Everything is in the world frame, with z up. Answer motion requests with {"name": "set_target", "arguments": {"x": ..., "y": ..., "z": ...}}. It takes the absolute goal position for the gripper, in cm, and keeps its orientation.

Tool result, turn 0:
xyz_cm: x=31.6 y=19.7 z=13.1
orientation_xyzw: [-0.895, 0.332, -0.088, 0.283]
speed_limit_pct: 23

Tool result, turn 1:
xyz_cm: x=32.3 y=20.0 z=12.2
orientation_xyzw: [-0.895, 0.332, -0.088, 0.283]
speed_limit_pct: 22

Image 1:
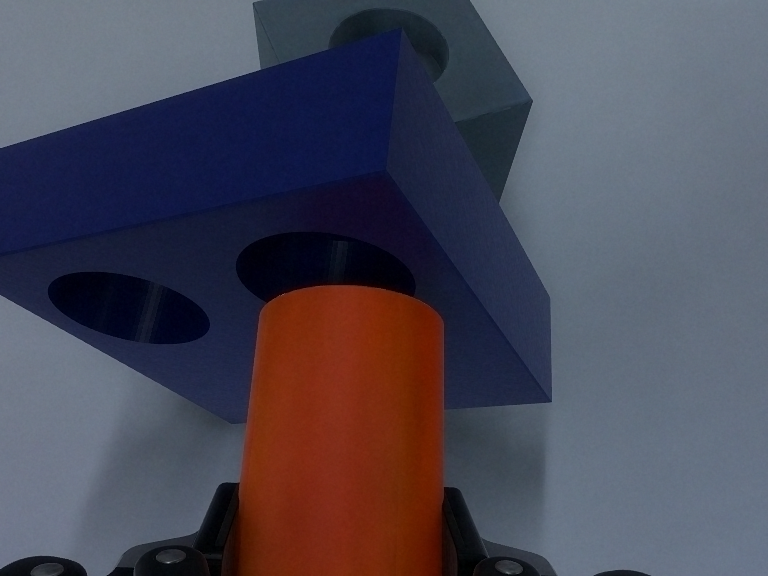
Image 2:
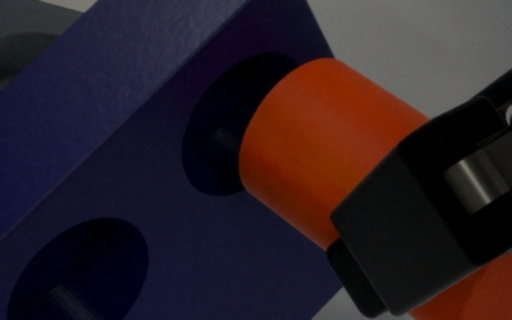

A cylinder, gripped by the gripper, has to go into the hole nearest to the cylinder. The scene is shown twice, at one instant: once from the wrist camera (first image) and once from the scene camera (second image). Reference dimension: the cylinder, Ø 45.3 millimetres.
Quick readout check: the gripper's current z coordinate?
12.2

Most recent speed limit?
22%

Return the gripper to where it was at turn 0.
{"name": "set_target", "arguments": {"x": 31.6, "y": 19.7, "z": 13.1}}
